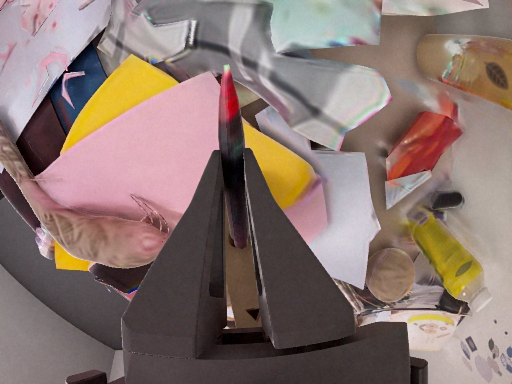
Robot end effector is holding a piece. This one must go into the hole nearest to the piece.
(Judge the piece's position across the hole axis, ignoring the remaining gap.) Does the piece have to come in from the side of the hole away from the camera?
No
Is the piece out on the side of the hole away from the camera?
No
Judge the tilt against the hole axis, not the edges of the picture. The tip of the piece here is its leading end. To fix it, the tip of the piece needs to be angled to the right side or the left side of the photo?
It needs to be angled to the left side.
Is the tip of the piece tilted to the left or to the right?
The tip is tilted to the right.
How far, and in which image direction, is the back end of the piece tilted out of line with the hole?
4° to the left
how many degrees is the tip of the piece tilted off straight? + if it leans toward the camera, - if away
+13°
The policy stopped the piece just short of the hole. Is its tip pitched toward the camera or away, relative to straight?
Its tip is pitched toward the camera.
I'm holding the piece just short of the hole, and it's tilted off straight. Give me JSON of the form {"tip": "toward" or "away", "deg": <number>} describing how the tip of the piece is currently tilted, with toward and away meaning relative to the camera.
{"tip": "toward", "deg": 13}
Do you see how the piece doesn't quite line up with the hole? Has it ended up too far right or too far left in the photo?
It's ended up too far right.
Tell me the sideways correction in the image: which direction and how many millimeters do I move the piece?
Left, 2.7 mm
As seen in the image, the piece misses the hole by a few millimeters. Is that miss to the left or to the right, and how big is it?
To the right, 2.7 mm
